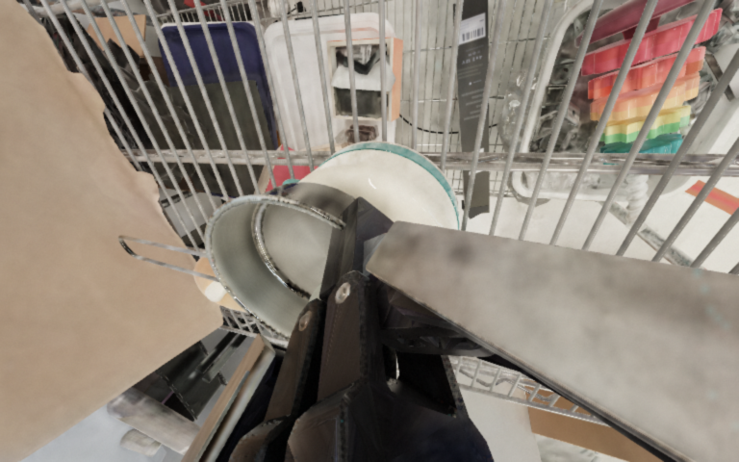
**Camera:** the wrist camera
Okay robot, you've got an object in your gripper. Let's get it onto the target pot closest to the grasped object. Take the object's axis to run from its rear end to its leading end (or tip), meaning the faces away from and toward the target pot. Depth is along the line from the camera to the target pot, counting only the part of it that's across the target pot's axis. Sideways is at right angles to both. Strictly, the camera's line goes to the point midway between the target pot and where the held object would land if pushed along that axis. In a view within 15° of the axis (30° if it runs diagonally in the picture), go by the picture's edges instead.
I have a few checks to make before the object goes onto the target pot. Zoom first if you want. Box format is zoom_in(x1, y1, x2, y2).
zoom_in(200, 0, 560, 360)
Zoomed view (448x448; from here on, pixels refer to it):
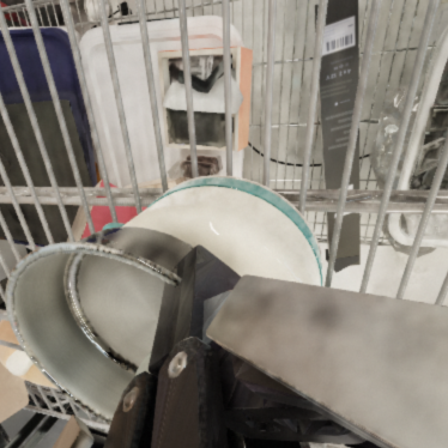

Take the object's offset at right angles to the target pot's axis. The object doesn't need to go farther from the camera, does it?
Yes, it does.

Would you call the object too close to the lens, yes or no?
Yes

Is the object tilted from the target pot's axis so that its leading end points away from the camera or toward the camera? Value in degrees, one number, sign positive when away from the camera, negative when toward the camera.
-3

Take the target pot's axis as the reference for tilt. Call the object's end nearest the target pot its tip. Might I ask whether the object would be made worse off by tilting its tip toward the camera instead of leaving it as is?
Yes

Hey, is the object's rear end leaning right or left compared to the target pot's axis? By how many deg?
0°
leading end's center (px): [158, 317]
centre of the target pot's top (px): [194, 331]
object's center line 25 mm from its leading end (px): [129, 359]
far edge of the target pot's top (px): [159, 385]
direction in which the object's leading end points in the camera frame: [0.30, -0.56, 0.78]

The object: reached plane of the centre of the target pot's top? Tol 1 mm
no
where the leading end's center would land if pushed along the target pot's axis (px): [170, 299]
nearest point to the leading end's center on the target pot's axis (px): [185, 350]
